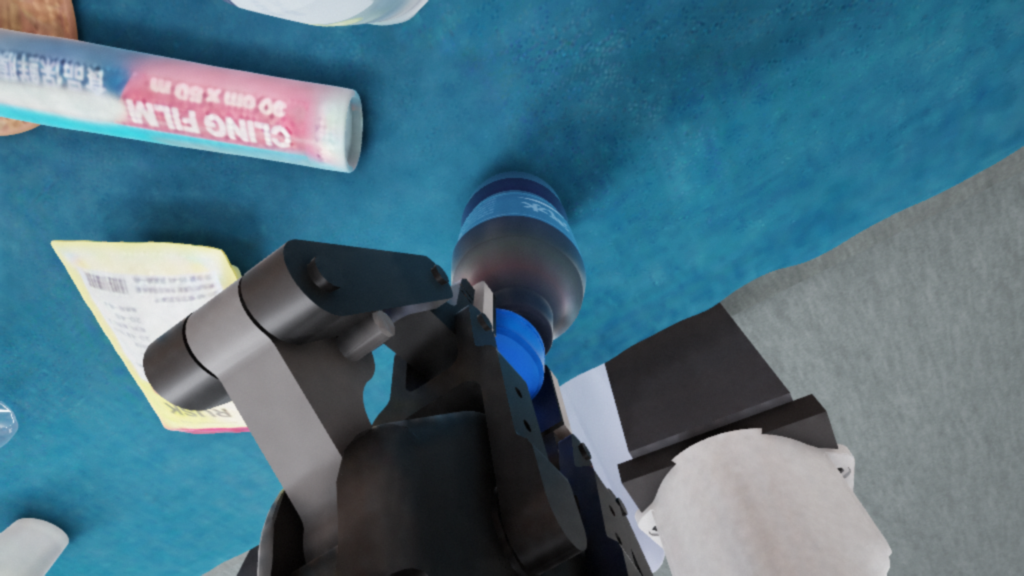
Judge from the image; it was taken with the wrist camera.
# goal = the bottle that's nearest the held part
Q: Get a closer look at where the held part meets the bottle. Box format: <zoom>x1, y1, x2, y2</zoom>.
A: <zoom>380, 250, 570, 440</zoom>
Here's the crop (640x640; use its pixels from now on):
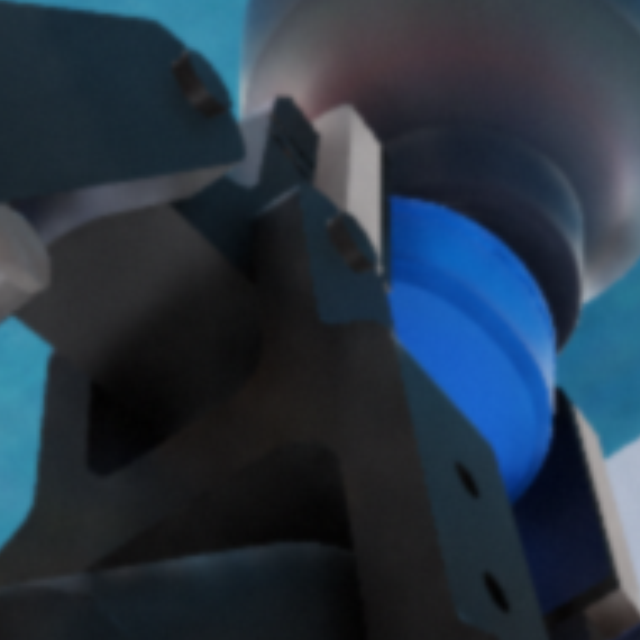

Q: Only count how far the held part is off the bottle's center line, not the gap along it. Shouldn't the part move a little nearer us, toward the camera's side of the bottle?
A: Yes

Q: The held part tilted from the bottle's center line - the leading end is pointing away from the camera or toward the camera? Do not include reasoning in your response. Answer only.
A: away

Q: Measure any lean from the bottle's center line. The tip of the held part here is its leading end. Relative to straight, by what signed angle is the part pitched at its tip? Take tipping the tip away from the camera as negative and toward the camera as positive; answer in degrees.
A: -5°
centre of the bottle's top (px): (456, 304)
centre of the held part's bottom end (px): (398, 337)
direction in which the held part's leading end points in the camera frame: [0.05, -0.40, 0.91]
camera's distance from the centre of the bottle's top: 16.7 cm
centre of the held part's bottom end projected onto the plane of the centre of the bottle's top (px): (399, 317)
